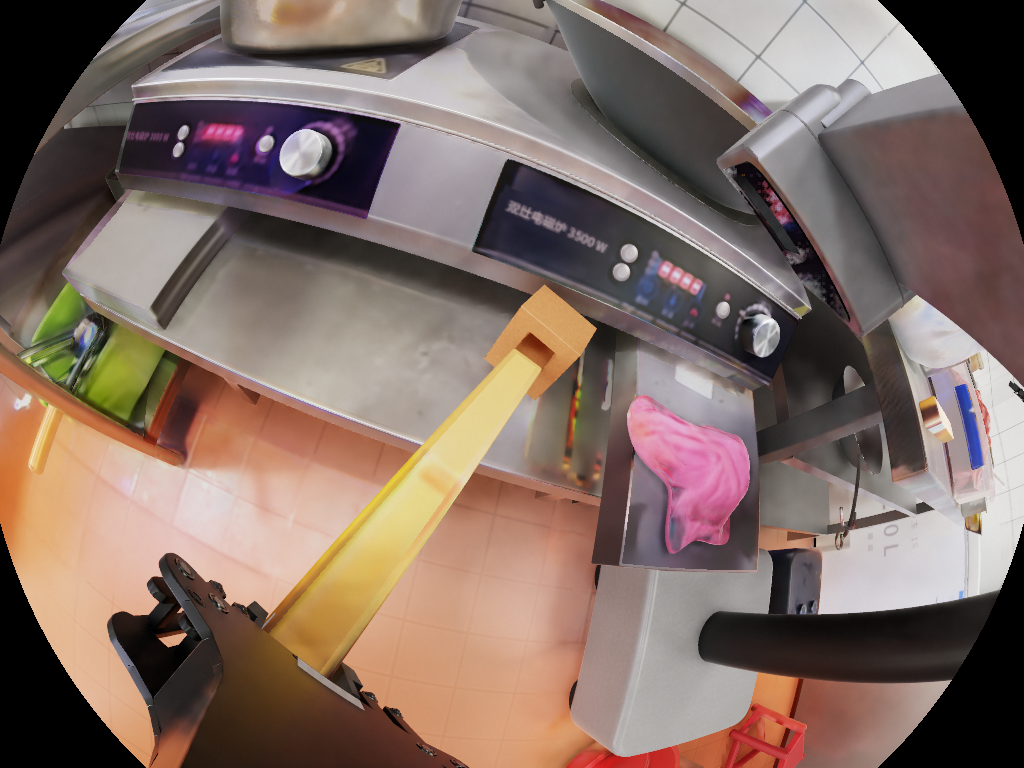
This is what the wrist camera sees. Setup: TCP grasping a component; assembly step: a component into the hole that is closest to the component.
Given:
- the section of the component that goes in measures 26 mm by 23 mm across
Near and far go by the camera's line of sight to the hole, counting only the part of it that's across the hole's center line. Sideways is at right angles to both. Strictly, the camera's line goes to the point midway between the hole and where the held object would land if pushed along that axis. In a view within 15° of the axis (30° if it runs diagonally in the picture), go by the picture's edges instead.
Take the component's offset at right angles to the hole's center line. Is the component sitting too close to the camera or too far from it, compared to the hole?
Too far
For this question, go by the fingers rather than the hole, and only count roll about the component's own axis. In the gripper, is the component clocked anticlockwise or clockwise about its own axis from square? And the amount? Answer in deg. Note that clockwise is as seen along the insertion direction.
Anticlockwise, 13 deg
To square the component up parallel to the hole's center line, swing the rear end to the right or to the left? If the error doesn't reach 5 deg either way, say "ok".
ok
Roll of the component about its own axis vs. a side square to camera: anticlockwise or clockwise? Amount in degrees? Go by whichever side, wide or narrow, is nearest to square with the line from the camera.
Anticlockwise, 3 deg
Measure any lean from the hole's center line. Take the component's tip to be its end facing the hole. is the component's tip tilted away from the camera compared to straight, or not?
yes
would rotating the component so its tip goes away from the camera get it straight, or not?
no
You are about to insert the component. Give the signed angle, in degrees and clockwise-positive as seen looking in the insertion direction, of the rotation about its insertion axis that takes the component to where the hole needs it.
+5°
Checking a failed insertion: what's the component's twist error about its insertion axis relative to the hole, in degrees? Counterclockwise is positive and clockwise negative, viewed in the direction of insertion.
5°
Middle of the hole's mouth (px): (534, 352)
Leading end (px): (521, 367)
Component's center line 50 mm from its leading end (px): (489, 408)
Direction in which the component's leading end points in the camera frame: [0.40, -0.52, 0.75]
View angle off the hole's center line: 40 deg
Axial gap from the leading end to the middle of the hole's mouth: 20.8 mm
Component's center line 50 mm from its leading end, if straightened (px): (486, 410)
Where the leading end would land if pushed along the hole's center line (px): (533, 353)
